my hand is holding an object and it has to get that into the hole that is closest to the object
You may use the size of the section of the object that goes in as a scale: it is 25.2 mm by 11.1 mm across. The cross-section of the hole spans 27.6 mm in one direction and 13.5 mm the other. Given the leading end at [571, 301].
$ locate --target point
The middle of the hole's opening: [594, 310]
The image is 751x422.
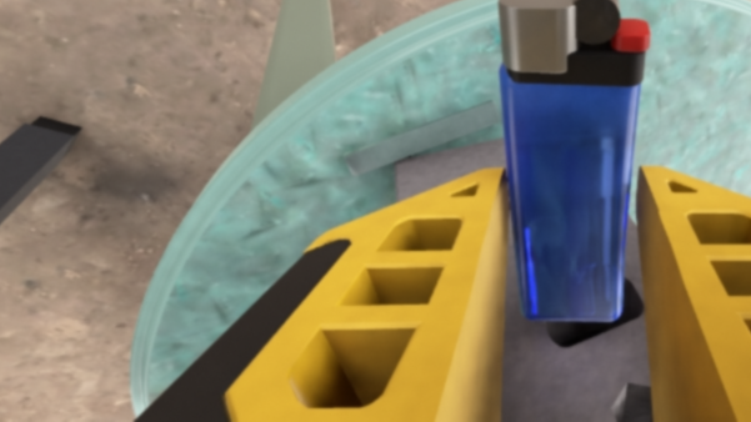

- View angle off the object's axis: 33°
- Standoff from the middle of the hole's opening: 1.3 cm
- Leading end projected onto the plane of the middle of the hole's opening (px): [570, 333]
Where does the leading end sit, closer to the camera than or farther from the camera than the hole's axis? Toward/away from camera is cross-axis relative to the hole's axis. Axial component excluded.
Closer
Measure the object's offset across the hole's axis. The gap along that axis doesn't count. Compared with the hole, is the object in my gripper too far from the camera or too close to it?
It's too close to the camera.
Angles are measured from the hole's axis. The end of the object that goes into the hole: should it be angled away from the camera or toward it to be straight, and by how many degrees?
Toward the camera, 2°
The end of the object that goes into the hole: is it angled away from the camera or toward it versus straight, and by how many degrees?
Away from the camera, 2°
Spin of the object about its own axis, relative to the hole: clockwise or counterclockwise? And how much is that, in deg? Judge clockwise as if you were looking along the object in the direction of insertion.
25° clockwise
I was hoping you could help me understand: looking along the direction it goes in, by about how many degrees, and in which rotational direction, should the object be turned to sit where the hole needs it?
25° counterclockwise
